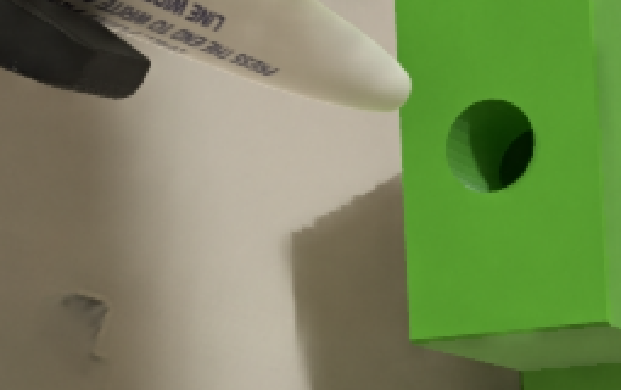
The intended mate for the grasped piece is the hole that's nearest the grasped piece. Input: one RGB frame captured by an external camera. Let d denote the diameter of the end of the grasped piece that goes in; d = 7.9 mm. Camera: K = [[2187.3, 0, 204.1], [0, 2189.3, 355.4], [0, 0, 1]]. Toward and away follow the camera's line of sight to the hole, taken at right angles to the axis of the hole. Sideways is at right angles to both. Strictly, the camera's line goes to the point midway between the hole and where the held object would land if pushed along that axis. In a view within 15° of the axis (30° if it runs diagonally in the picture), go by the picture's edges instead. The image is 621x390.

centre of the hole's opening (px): (489, 145)
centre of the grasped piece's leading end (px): (390, 89)
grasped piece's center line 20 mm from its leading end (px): (289, 41)
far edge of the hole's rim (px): (450, 126)
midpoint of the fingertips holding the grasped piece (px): (160, 4)
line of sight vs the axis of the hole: 23 degrees
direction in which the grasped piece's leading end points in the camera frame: [0.51, 0.10, 0.86]
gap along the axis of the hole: 23 mm
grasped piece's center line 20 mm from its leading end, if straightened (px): (298, 43)
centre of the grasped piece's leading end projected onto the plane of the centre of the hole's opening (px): (478, 133)

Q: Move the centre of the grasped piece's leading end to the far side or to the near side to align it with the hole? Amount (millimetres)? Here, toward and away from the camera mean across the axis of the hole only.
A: near side, 2 mm

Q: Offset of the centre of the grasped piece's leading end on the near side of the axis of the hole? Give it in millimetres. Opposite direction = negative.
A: -2
